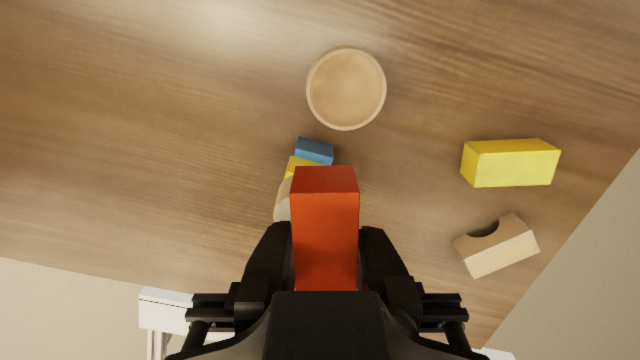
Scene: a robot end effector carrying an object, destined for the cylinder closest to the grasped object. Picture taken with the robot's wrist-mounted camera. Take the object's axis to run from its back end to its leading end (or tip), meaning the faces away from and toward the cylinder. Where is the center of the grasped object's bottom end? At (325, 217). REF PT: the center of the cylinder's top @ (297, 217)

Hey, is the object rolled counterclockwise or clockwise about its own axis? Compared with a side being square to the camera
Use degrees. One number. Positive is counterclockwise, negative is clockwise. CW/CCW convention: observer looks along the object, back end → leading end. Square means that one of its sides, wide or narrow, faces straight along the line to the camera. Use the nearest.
-1
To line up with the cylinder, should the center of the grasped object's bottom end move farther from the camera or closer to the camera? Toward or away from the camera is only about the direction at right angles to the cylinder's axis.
farther
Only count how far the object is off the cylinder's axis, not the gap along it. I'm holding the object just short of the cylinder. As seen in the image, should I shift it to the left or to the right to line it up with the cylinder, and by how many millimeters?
To the left, 15.7 mm
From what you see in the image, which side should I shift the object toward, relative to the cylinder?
The left
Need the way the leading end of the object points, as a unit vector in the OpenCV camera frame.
[0.00, -0.42, 0.91]
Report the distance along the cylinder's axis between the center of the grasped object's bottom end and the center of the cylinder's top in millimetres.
16.5 mm
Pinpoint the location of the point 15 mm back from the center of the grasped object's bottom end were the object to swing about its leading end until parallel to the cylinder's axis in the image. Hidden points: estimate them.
(325, 235)
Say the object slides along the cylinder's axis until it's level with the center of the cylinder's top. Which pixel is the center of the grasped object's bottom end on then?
(325, 202)
